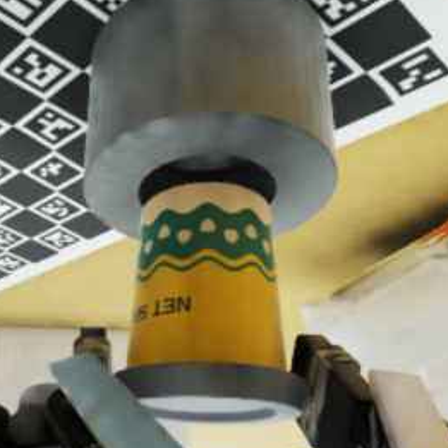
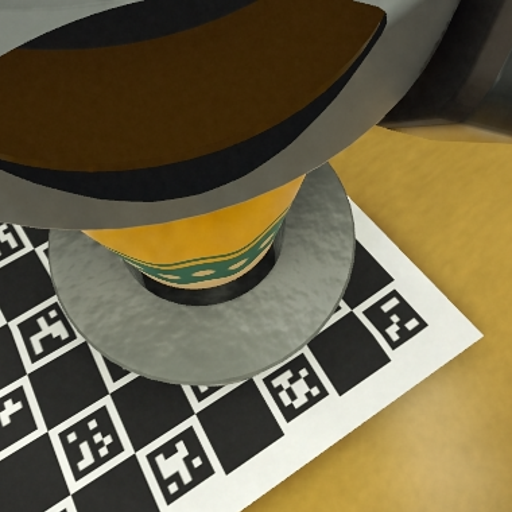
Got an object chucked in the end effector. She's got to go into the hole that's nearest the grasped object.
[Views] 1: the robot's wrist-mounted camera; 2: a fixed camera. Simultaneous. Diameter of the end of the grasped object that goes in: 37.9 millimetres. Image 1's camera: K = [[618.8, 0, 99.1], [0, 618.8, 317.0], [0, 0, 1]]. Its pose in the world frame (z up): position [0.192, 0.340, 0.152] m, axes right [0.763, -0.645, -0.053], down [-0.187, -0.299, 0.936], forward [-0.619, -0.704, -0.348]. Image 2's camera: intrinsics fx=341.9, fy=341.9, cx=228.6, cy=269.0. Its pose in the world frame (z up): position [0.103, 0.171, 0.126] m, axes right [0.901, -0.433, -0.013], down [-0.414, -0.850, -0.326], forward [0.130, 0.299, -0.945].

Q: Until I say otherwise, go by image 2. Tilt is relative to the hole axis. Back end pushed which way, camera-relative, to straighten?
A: Away from the camera.
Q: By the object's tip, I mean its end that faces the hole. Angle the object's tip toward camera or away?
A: toward
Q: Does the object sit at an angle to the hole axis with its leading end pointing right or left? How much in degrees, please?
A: Right, 1°
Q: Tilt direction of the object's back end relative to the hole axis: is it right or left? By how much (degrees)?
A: Left, 1°
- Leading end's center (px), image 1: (204, 212)
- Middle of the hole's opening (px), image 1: (206, 194)
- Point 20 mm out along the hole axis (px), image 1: (206, 258)
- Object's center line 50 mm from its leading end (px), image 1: (204, 388)
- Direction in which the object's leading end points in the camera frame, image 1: [0.05, -0.96, 0.29]
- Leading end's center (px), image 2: (197, 209)
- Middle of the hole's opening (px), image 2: (201, 223)
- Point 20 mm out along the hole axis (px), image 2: (190, 171)
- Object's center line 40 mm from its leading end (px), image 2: (152, 36)
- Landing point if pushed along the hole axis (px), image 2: (199, 221)
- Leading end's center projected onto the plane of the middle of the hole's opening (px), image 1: (204, 194)
